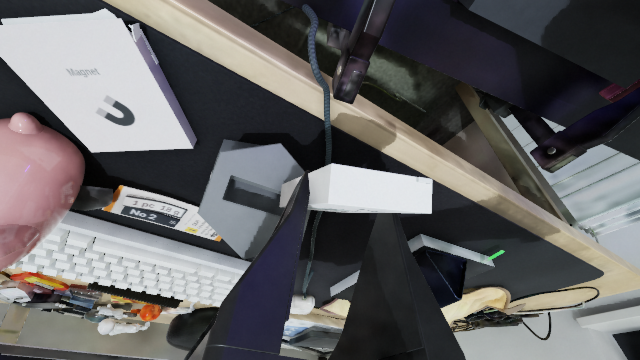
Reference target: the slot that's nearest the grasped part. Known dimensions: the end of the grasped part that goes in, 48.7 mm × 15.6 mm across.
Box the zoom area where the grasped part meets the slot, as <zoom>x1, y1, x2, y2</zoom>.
<zoom>170, 70, 430, 330</zoom>
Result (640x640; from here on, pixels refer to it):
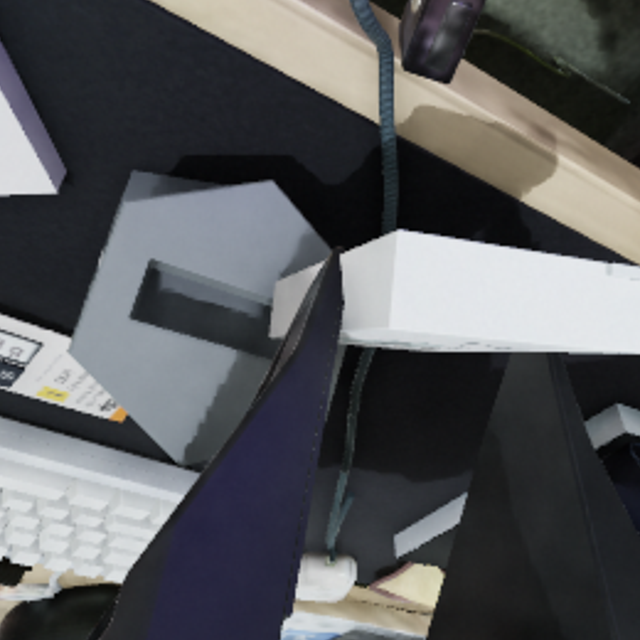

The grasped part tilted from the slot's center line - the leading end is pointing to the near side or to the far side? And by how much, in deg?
far side, 4°

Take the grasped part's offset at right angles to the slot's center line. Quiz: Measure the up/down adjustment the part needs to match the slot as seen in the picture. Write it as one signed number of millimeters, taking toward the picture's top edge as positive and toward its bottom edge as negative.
+4.1 mm

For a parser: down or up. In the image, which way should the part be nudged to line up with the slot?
up

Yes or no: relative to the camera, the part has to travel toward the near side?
Yes

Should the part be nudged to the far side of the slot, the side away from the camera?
No

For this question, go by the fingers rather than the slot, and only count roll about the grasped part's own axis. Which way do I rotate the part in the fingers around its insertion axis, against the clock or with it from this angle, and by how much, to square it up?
With the clock, 12°

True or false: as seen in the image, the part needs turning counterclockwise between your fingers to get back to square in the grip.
False

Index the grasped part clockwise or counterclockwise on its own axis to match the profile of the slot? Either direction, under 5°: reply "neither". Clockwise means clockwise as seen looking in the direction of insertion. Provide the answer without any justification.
clockwise

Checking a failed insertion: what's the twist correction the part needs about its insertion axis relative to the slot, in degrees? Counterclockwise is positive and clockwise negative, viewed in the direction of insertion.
-11°
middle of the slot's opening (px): (230, 316)
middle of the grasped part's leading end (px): (354, 318)
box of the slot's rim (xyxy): [128, 258, 320, 370]
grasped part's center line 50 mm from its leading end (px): (430, 308)
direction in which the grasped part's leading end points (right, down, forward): [-0.35, 0.11, 0.93]
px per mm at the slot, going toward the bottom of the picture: 3.7

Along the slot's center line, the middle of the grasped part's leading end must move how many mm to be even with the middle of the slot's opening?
Can't tell exactly when looking along the axis: roughly 0 to 10 mm. A look from the side would settle it.
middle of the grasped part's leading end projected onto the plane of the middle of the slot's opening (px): (348, 318)
